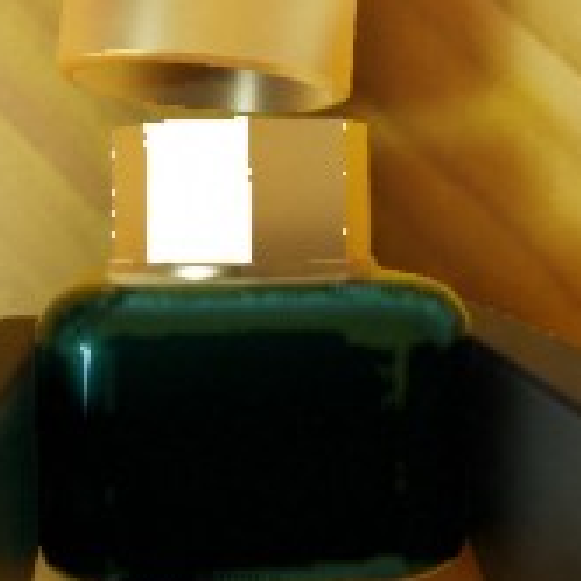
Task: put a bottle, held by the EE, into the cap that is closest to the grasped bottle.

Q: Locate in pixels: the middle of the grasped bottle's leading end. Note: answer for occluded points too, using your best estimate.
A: (240, 122)
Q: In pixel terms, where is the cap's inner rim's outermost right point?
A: (332, 100)
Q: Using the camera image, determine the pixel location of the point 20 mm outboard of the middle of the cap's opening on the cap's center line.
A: (184, 282)
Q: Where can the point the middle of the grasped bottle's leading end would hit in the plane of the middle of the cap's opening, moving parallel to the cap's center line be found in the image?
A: (243, 86)
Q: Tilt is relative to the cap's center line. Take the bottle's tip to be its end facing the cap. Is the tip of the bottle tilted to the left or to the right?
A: The tip is tilted to the left.
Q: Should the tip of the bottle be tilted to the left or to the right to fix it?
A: The tip should be tilted to the right.
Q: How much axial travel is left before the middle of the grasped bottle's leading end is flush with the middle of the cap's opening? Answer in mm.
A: 3.7 mm
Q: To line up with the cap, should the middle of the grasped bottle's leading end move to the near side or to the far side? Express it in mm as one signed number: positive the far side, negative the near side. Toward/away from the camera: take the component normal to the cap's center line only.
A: 3.5
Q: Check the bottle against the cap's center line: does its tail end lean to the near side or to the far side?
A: far side
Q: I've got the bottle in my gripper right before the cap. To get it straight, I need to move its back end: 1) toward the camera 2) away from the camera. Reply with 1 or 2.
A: 1
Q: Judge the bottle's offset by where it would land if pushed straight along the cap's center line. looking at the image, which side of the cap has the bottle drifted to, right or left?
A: right
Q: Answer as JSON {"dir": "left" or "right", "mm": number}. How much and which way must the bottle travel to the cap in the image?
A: {"dir": "left", "mm": 4.2}
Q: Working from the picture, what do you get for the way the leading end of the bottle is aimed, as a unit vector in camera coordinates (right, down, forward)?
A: [-0.01, -1.00, 0.06]
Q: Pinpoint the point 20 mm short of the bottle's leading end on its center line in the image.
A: (242, 323)
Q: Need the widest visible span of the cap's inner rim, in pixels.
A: 259 px
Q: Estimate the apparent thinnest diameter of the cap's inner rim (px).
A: 44 px
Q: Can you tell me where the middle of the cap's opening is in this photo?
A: (202, 89)
